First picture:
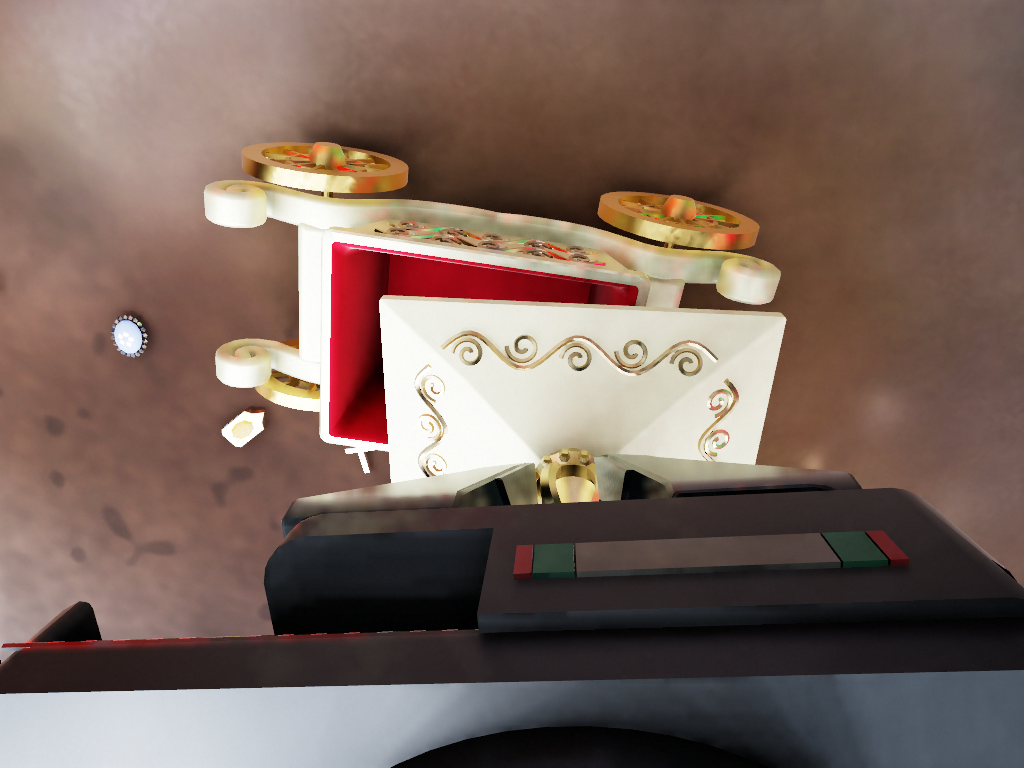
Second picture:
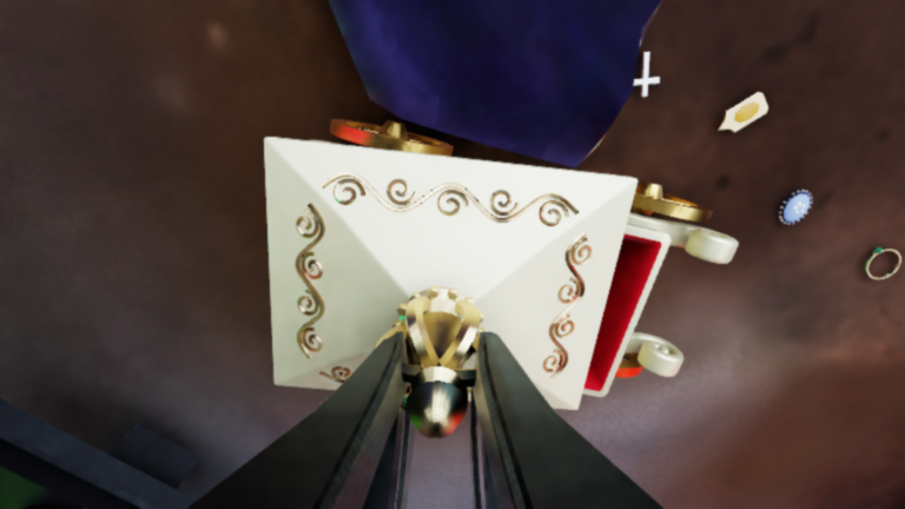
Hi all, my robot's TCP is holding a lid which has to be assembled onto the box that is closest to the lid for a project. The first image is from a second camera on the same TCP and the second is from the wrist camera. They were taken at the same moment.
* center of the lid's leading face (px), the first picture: [570, 437]
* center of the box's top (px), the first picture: [473, 366]
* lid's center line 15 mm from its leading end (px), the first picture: [570, 467]
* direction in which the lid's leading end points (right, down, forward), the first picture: [0.06, -0.44, 0.90]
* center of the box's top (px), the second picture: [518, 298]
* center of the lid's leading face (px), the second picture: [440, 286]
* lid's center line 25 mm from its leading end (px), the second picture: [439, 329]
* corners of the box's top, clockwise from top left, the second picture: [412, 174], [675, 236], [604, 400], [376, 354]
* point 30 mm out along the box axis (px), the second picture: [533, 343]
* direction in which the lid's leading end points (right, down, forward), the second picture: [-0.01, -0.34, 0.94]
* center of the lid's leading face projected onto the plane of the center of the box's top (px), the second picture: [442, 263]
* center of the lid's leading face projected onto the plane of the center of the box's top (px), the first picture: [568, 401]
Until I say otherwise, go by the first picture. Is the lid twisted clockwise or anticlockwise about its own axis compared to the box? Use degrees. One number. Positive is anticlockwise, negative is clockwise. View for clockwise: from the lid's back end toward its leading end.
7
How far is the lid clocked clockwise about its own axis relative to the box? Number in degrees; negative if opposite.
-7
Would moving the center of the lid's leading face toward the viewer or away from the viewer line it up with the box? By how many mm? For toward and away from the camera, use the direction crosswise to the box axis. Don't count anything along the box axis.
toward, 9.2 mm
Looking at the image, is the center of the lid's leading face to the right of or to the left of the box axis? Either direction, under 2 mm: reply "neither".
right
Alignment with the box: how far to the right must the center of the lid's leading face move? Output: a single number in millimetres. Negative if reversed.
-28.5
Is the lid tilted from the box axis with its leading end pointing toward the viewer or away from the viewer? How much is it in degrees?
away, 1°
